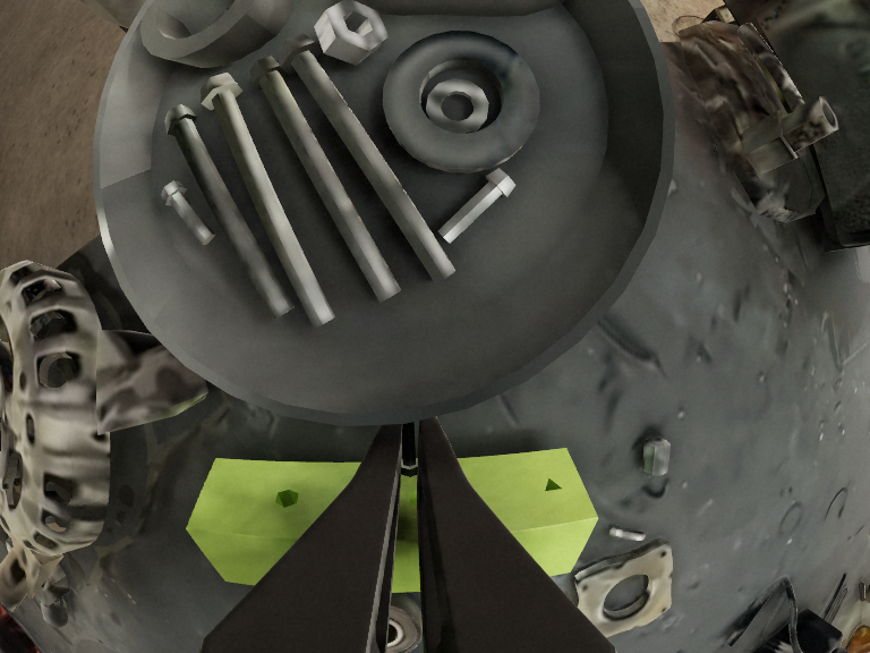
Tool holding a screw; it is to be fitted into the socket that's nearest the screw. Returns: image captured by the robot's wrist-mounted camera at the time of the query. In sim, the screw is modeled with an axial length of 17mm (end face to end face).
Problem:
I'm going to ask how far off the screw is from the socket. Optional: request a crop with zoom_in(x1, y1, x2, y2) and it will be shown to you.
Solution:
zoom_in(310, 360, 470, 520)
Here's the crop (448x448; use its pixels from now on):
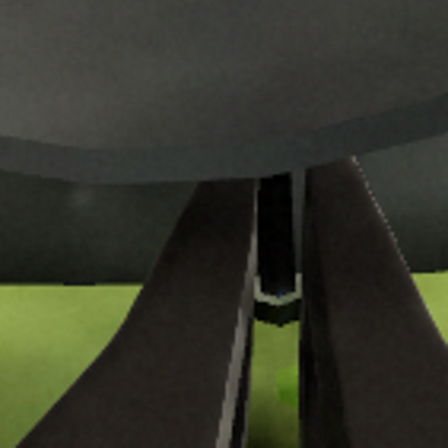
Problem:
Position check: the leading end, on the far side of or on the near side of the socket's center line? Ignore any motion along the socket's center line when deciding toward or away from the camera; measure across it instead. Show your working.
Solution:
Leading end at (279, 311), socket at (308, 386)
Gap along the axis ≈ 9.5 mm
Pushed straight in, it lands at (283, 370)
Its miss has a component of 16.8 px to the far side
Scale that way ≈ 7.34 px/mm
Offset = 16.8 / 7.34 = 2.3 mm
=> far side
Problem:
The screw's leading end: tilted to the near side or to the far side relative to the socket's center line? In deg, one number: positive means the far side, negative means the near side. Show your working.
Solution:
If it were straight, the screw would be seen about 42° from end-on
It's seen about 55° from end-on
Its tail end leans 55 - 42 = 13° to the far side, so its leading end points to the near side
=> -13
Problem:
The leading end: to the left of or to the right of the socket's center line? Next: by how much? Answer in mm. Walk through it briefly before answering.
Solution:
Leading end at (279, 311), socket at (308, 386)
Gap along the axis ≈ 9.5 mm
Pushed straight in, it lands at (283, 370)
Its miss has a component of 24.6 px left
Scale that way ≈ 9.66 px/mm
Offset = 24.6 / 9.66 = 2.5 mm
=> 2.5 mm left
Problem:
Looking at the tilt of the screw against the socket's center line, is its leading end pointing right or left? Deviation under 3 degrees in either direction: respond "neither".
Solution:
neither
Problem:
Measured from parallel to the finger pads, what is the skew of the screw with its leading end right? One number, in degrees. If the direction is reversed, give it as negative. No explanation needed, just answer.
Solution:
5
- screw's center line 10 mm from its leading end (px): (274, 225)
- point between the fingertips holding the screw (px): (282, 174)
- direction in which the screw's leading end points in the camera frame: [0.02, 0.97, 0.24]
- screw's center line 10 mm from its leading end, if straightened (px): (275, 240)
